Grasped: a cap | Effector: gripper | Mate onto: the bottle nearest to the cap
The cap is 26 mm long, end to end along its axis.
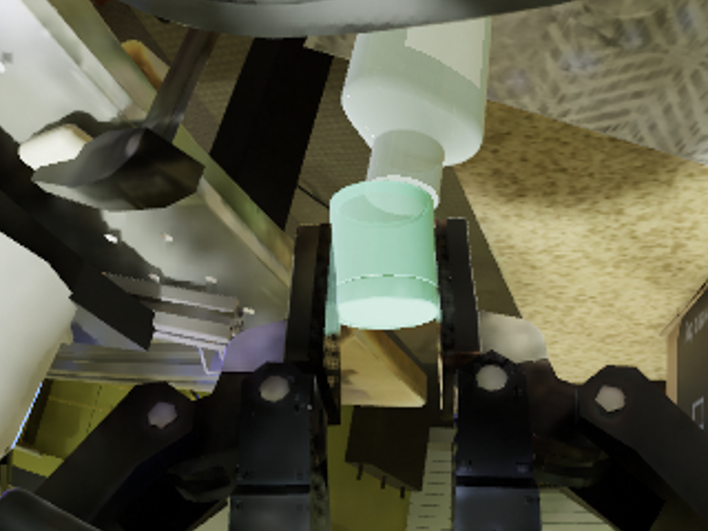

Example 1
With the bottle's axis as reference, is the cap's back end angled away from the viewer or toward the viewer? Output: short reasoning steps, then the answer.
Leading end at [381, 203]
20 mm back along its center line: [384, 289]
If it were straight, that would be at [366, 285]
The difference has a component of 2.8 px away from the viewer
At about 1.92 px/mm, that's 2.8 / 1.92 = 1.5 mm
Its back end leans asin(1.5 / 20) = 4° that way, so its leading end points toward the viewer
So: Away
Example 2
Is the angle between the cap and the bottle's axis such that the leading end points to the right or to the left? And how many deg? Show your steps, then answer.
Leading end at [381, 203]
20 mm back along its center line: [384, 289]
If it were straight, that would be at [366, 285]
The difference has a component of 18.1 px to the right
At about 4.89 px/mm, that's 18.1 / 4.89 = 3.7 mm
Its back end leans asin(3.7 / 20) = 11° that way, so its leading end points to the left
So: 11° left
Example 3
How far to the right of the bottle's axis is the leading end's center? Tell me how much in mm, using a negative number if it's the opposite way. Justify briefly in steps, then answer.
Leading end at [381, 203], bottle at [401, 196]
Gap along the axis ≈ 7.5 mm
Pushed straight on, it lands at [386, 174]
Its miss has a component of 18.1 px to the left
Scale that way ≈ 4.37 px/mm
Offset = 18.1 / 4.37 = 4.1 mm
So: -4.1
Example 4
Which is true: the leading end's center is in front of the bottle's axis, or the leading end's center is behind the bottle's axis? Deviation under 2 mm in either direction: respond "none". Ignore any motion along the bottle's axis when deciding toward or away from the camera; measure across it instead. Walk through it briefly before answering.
Leading end at [381, 203], bottle at [401, 196]
Gap along the axis ≈ 7.5 mm
Pushed straight on, it lands at [386, 174]
Its miss has a component of 19.0 px toward the viewer
Scale that way ≈ 2.3 px/mm
Offset = 19.0 / 2.3 = 8.3 mm
So: In front
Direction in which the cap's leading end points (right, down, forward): [-0.05, -0.83, 0.55]
